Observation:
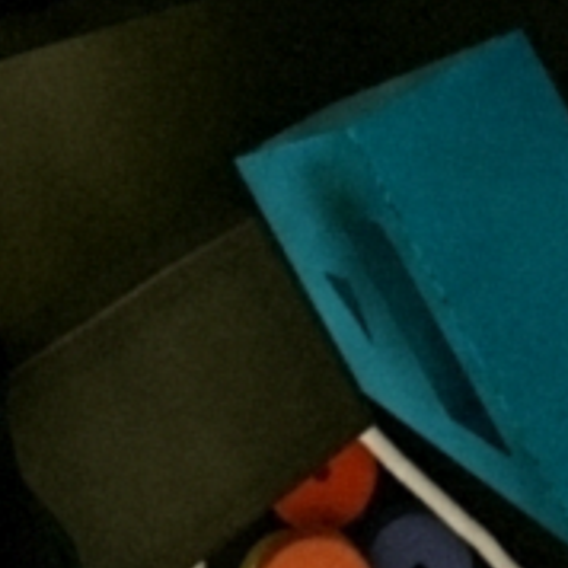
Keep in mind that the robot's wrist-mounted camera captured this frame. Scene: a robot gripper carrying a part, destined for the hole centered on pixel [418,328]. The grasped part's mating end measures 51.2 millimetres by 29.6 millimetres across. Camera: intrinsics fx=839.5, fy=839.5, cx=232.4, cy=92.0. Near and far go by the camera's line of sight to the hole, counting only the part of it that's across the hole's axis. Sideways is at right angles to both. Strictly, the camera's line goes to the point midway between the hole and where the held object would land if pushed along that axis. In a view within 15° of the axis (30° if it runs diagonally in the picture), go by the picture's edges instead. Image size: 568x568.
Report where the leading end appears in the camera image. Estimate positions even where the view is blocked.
(295, 301)
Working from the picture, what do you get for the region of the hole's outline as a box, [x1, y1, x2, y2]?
[337, 218, 515, 461]
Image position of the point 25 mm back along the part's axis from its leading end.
(194, 370)
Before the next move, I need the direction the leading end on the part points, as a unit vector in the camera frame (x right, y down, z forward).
[0.83, -0.49, 0.27]
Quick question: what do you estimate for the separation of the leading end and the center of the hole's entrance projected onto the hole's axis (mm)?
19.7
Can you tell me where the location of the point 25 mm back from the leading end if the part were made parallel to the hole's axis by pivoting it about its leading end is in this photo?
(191, 365)
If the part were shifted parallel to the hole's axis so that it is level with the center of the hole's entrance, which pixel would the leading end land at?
(372, 253)
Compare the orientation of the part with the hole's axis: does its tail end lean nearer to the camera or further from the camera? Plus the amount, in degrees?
4° nearer
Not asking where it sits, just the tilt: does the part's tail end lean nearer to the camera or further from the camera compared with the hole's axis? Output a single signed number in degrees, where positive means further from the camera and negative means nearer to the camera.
-4
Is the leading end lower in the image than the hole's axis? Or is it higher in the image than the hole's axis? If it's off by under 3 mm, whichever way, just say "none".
higher
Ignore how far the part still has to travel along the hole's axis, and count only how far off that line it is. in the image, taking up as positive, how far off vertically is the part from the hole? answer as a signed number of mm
+17.9 mm
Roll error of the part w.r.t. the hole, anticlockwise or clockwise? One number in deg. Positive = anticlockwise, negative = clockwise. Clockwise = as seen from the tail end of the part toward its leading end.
-9
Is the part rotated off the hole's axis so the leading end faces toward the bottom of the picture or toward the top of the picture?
up
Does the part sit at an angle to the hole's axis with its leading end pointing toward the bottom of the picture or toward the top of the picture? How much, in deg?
3° up
